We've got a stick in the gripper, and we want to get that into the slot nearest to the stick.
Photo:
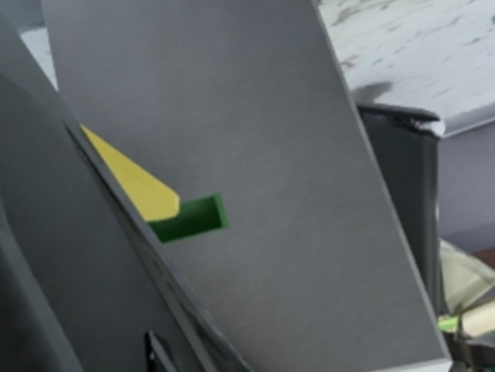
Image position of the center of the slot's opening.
(168, 225)

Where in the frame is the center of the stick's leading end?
(151, 213)

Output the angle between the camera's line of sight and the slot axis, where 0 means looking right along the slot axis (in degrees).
19 degrees

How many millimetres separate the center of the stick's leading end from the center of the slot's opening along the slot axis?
7.6 mm

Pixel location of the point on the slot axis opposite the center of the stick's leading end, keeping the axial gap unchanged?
(152, 214)

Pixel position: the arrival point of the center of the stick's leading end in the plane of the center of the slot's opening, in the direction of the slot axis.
(167, 224)

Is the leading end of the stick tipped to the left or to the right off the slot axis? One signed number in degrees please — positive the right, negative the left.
10

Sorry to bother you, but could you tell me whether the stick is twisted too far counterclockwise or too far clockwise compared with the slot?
Clockwise

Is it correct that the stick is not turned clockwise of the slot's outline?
No

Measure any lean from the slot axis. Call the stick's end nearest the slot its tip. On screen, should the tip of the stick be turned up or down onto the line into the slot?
up

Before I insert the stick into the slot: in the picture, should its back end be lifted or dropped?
Dropped

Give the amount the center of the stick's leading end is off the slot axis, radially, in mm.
0.1 mm
